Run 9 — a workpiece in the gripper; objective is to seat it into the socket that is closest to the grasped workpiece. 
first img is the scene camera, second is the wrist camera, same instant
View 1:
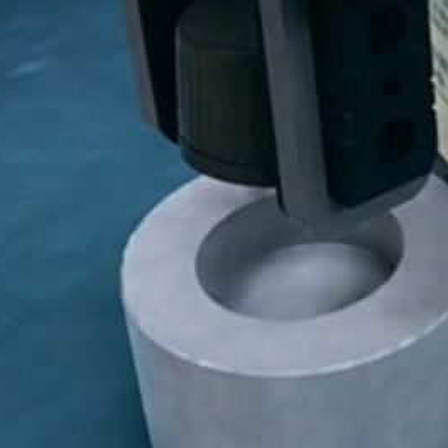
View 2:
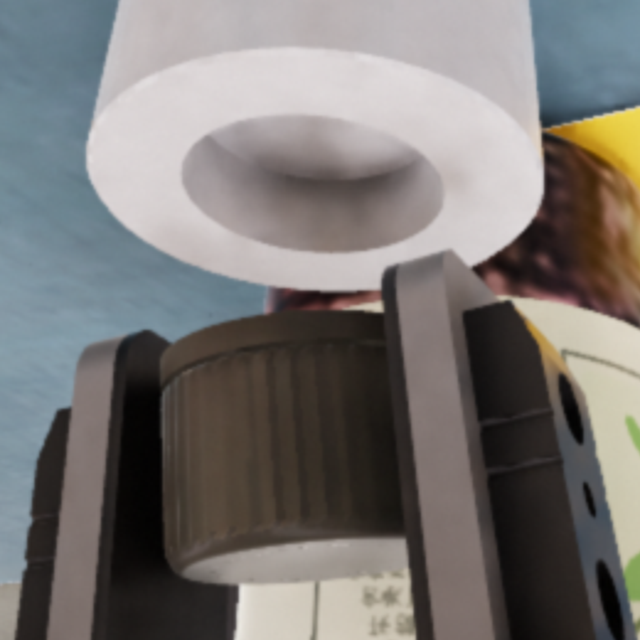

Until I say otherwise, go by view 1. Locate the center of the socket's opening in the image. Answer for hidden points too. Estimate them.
x=299, y=251

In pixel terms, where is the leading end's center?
x=282, y=141

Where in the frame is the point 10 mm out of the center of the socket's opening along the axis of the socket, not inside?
x=292, y=198

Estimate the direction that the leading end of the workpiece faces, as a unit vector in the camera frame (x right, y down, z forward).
[0.01, 0.89, 0.46]

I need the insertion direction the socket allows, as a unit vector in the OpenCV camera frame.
[0.11, 0.79, 0.60]

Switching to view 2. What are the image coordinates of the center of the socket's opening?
x=312, y=189

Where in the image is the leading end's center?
x=300, y=354

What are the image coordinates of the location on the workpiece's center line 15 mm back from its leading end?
x=312, y=508

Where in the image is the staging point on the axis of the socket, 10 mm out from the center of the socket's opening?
x=307, y=266

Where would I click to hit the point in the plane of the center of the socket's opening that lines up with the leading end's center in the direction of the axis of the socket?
x=311, y=187

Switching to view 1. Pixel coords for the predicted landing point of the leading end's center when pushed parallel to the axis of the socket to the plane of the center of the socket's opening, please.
x=297, y=252

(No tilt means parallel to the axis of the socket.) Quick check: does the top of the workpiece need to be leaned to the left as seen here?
Yes.

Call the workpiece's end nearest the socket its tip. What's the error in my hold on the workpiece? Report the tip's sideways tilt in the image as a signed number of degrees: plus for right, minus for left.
-6°

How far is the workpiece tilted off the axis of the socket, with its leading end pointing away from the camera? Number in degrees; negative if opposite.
-9

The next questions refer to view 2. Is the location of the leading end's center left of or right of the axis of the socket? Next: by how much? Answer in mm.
Left, 0.1 mm
